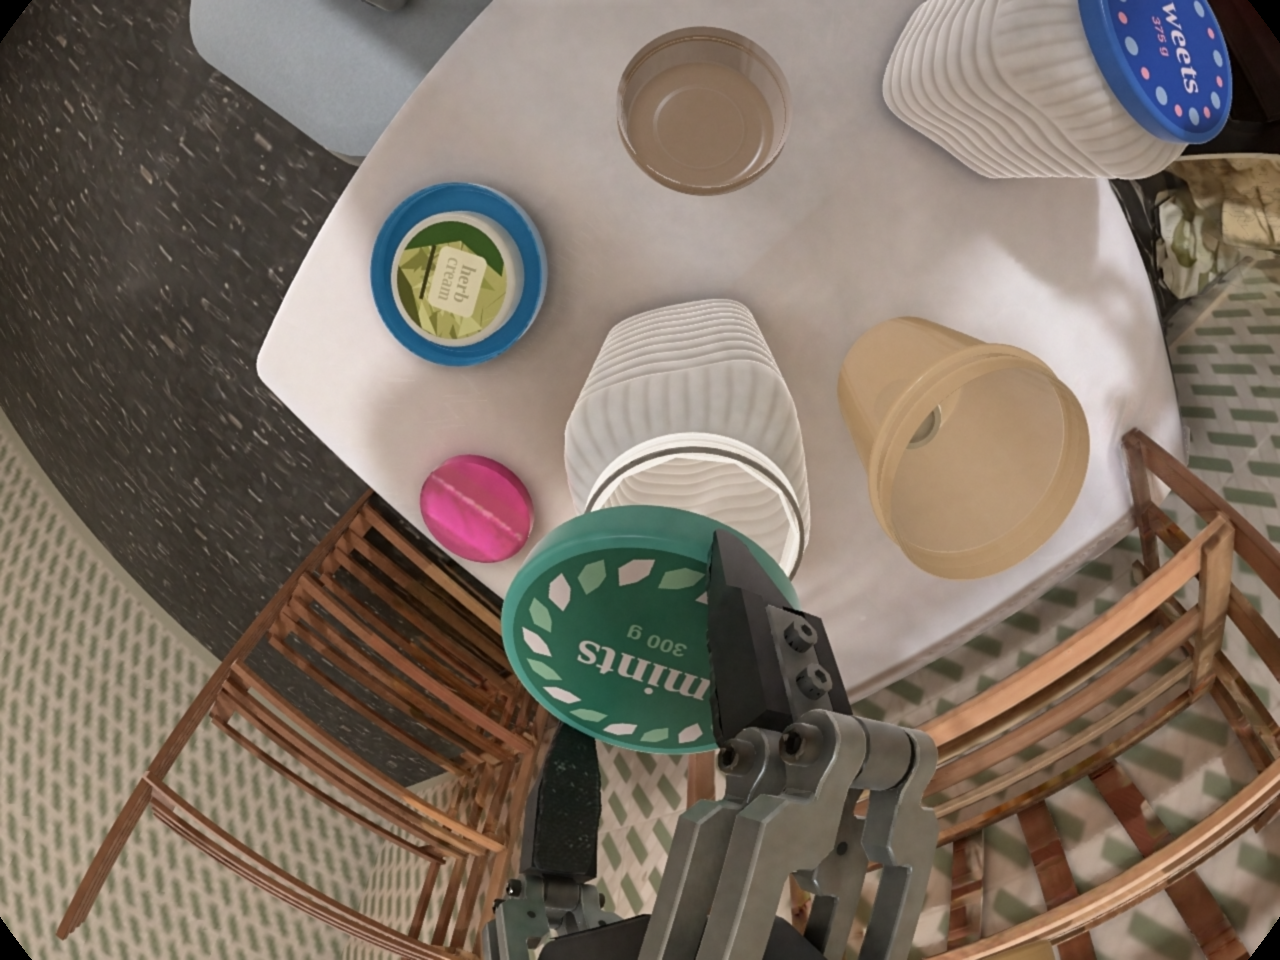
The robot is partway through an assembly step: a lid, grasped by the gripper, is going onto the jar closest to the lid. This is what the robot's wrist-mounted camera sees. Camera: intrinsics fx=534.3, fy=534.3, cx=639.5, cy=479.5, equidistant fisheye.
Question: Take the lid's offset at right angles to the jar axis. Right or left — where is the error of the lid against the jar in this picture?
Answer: Left
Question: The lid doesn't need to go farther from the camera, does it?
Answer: Yes, it does.
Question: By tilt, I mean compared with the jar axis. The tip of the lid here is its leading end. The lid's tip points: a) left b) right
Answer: b
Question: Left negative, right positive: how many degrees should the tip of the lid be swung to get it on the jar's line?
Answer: -6°
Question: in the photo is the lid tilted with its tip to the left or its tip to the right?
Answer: right
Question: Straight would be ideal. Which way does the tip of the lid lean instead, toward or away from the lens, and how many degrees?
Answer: Away from the lens, 4°
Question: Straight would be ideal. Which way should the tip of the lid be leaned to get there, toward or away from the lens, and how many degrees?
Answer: Toward the lens, 4°
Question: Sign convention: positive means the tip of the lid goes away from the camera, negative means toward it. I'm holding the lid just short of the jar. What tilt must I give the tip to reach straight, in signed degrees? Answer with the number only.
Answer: -4
